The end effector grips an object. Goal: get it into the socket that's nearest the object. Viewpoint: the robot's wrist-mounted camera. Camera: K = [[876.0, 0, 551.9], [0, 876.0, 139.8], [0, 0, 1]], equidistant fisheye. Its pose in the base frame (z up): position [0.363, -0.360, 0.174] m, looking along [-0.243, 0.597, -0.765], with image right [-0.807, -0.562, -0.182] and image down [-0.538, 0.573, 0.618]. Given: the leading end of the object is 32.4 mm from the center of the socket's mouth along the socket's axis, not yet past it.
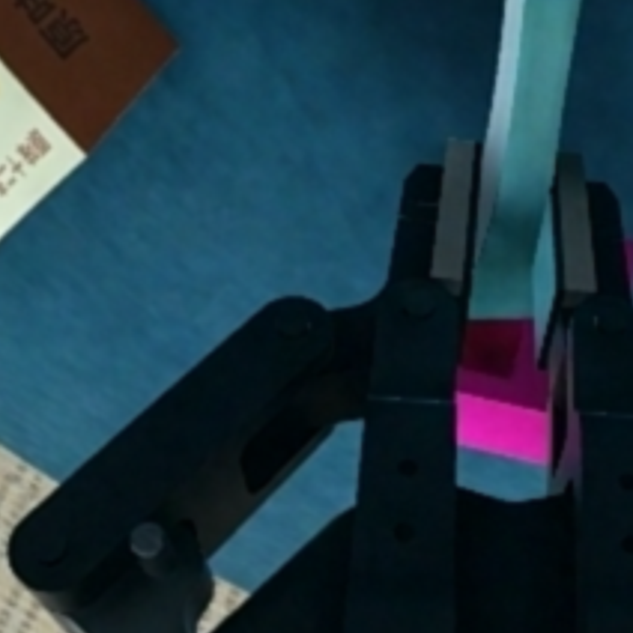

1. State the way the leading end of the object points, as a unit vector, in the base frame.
[-0.46, 0.89, 0.01]
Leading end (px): (490, 283)

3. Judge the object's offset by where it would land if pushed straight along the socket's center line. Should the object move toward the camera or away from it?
away
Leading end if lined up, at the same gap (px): (495, 253)

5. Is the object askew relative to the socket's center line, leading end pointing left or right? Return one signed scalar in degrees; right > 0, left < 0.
0

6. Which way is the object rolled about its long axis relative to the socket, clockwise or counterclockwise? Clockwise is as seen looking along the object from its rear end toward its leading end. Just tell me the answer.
Counterclockwise

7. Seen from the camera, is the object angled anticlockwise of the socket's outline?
Yes
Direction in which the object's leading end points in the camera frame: [-0.14, 0.76, 0.63]

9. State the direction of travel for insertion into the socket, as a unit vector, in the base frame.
[-0.46, 0.89, 0.00]
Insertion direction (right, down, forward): [-0.13, 0.76, 0.64]
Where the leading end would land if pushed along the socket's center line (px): (480, 368)

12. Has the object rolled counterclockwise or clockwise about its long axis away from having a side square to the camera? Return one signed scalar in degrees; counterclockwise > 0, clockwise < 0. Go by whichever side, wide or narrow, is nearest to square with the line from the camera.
+10

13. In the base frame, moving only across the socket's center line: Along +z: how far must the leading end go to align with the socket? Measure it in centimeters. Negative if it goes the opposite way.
-0.87

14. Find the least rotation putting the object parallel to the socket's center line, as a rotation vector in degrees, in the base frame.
[-1, 0, 0]
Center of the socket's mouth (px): (484, 340)
